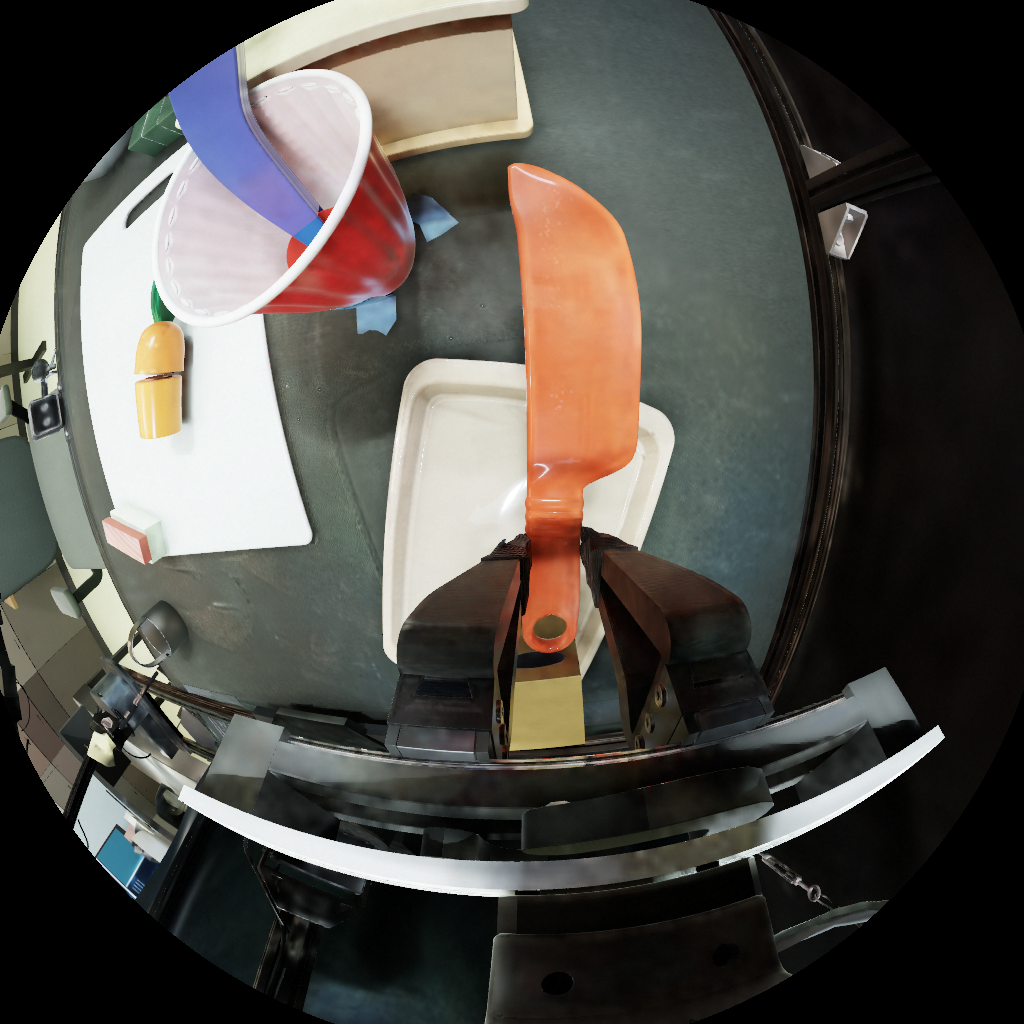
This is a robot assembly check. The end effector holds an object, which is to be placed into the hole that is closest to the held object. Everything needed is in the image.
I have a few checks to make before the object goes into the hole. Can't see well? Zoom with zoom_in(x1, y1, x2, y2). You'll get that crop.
zoom_in(390, 420, 680, 710)
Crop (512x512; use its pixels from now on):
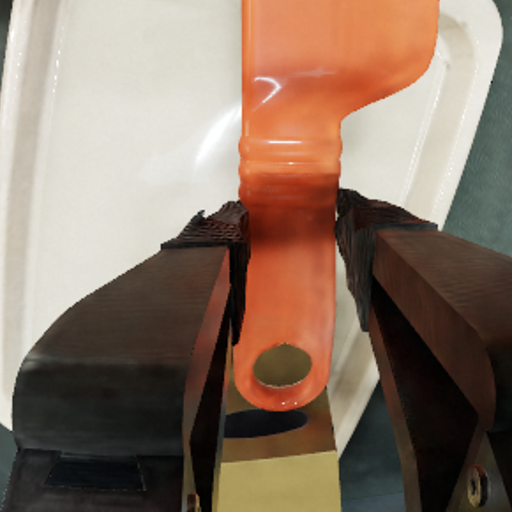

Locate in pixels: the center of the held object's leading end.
(278, 405)

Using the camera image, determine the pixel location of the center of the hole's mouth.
(254, 423)

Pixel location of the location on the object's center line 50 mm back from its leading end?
(291, 252)

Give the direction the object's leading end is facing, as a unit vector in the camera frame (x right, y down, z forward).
[-0.01, 0.91, 0.42]

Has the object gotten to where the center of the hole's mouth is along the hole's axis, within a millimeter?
Yes

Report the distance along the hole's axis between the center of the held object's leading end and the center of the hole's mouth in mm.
1 mm

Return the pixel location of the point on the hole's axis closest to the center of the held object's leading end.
(254, 420)

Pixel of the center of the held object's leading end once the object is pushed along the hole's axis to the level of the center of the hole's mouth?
(278, 407)

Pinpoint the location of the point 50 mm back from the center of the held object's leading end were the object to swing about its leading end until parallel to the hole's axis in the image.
(254, 248)

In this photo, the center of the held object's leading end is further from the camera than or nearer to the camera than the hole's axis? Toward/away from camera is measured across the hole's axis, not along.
Further

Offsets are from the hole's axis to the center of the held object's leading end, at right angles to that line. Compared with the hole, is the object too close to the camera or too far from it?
Too far

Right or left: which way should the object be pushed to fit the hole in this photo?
It should be pushed to the left.

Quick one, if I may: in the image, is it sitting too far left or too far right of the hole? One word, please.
right

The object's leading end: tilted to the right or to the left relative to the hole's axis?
Left

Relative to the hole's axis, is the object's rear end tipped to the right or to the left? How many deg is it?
Right, 10°

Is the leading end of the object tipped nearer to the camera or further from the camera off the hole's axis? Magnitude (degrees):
Further, 4°
